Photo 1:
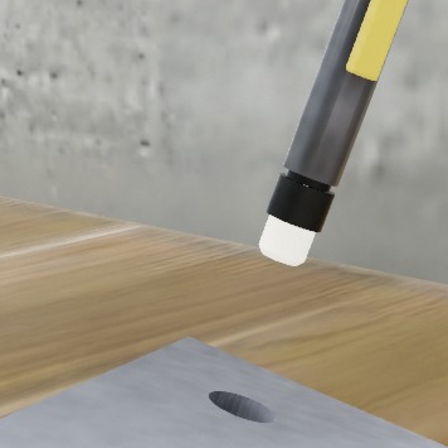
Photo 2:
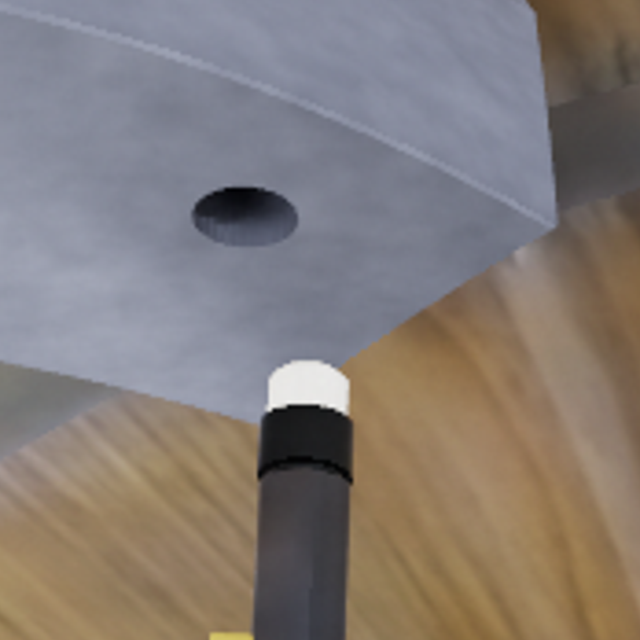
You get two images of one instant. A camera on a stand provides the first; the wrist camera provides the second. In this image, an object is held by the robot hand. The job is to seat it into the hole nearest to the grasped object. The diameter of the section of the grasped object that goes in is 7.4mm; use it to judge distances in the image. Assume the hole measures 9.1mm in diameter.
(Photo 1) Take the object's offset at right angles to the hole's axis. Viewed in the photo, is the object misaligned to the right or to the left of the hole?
Left
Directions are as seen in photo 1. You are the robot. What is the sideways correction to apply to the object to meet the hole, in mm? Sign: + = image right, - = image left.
+2.0 mm
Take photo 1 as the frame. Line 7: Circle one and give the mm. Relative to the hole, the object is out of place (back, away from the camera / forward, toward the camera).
Back, away from the camera, 5.6 mm
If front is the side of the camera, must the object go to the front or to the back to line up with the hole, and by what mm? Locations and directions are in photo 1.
To the front, 5.6 mm.
